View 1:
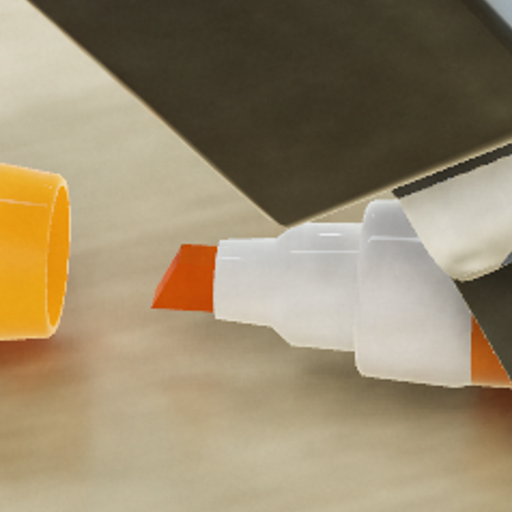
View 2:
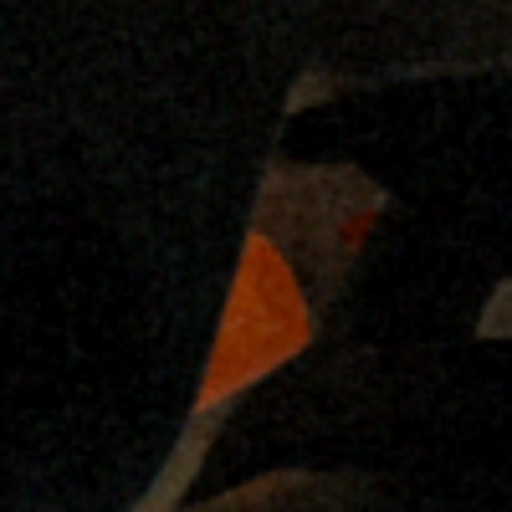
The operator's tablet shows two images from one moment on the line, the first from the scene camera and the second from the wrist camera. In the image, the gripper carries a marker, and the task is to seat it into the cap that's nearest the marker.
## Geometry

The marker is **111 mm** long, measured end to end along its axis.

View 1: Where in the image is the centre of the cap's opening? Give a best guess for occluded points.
[57, 256]
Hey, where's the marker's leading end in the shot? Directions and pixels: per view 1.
[153, 284]
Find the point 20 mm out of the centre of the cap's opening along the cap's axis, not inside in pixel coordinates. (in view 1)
[276, 271]
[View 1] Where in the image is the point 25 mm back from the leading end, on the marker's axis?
[428, 300]
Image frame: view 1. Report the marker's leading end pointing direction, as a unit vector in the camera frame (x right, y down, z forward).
[-0.98, -0.06, 0.16]
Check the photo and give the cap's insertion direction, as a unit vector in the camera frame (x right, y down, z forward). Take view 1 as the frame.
[-0.98, -0.07, 0.17]
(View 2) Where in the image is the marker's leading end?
[341, 243]
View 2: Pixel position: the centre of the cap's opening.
[278, 289]
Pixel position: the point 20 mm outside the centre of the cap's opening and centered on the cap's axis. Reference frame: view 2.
[432, 216]
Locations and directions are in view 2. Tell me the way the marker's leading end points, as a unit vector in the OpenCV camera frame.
[-0.89, 0.42, 0.19]
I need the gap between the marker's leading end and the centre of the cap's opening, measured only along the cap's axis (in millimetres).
9 mm
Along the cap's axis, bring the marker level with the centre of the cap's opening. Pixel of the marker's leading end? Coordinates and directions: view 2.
[276, 274]
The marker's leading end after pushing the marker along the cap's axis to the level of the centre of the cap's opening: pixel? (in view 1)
[58, 278]
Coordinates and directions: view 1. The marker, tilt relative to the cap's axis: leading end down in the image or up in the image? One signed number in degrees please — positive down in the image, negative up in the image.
1
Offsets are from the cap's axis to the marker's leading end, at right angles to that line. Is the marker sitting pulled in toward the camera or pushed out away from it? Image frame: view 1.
Pushed out away from the camera, 2 mm.
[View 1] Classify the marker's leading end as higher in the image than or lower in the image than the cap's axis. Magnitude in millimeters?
lower, 2 mm
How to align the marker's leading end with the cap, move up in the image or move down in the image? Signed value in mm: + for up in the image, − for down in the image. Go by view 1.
2
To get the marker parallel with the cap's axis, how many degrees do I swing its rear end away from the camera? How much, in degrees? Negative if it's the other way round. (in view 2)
1
